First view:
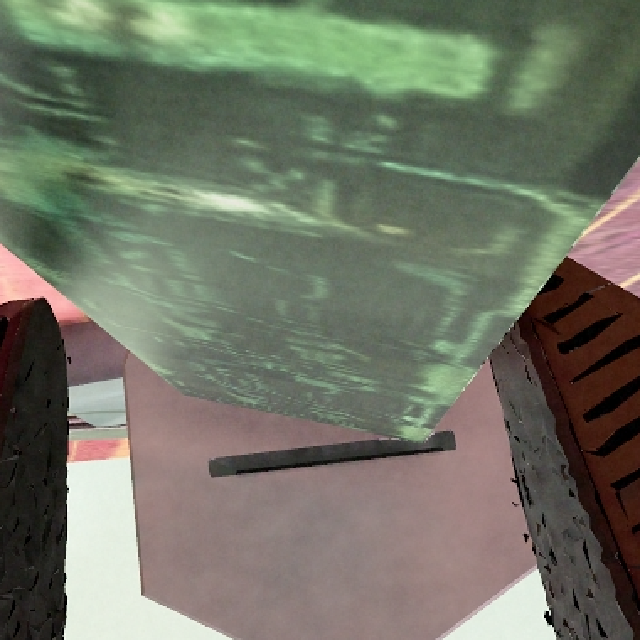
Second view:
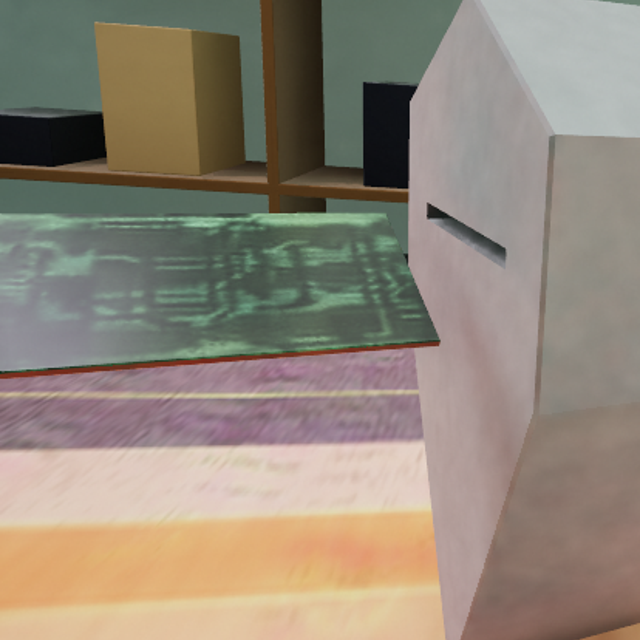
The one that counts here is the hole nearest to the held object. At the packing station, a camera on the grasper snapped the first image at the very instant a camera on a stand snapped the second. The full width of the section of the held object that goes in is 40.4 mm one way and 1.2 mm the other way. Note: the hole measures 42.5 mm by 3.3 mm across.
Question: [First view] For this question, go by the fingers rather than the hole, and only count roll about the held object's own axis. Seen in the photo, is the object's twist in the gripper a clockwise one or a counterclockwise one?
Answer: It's a clockwise twist.
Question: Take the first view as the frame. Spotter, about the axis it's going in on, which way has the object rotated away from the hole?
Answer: Clockwise
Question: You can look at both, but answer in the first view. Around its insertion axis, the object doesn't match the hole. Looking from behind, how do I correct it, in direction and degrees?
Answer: Counter-clockwise by 18°
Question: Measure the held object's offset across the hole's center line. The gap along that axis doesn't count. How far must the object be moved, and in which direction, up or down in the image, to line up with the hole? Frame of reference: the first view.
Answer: 6 mm down
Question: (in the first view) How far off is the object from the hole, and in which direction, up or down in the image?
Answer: 6 mm up
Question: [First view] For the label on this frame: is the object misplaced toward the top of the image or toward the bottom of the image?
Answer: Top
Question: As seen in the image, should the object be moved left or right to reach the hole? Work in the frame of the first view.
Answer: Right
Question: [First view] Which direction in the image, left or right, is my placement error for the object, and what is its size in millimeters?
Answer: Left, 4 mm
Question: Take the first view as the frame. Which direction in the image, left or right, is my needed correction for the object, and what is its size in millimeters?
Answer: Right, 4 mm
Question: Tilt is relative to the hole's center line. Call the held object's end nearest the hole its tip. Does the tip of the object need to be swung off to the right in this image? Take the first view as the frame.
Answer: Yes.
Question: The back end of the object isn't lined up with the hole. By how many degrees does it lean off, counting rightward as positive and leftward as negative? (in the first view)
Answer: +2°
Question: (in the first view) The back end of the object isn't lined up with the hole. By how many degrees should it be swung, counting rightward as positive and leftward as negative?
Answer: -2°
